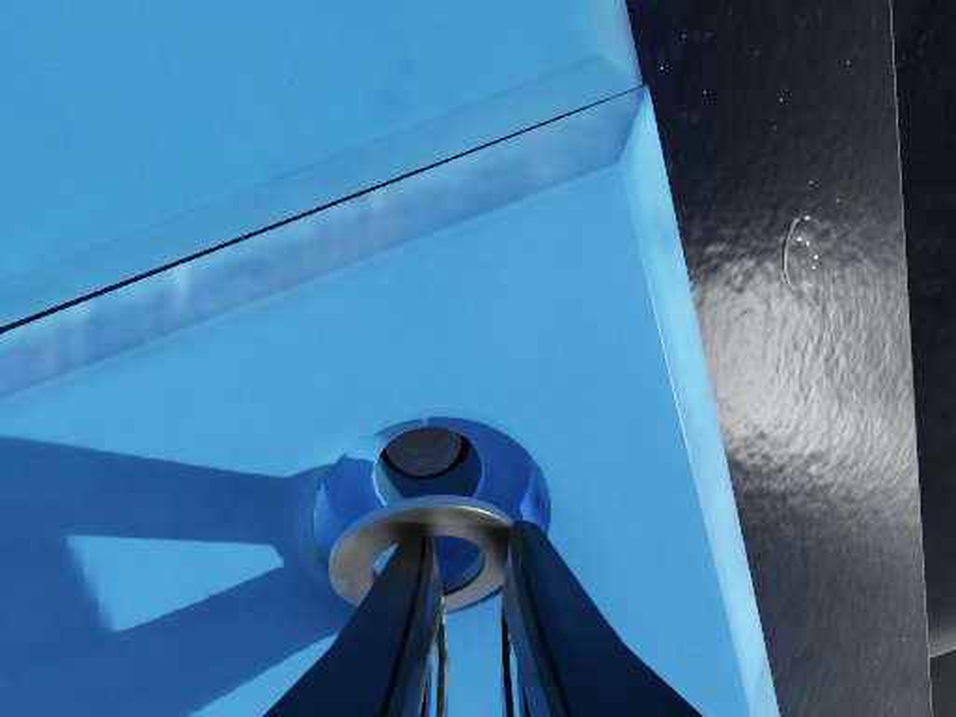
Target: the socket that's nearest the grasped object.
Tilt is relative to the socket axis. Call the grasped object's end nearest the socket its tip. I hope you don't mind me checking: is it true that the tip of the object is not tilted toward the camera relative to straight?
No
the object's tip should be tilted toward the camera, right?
no
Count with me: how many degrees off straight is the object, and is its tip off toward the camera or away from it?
18 degrees, toward the camera.
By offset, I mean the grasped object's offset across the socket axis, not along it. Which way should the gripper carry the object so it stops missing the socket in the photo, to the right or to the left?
It should carry it to the right.
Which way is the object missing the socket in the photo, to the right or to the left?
It's missing it to the left.
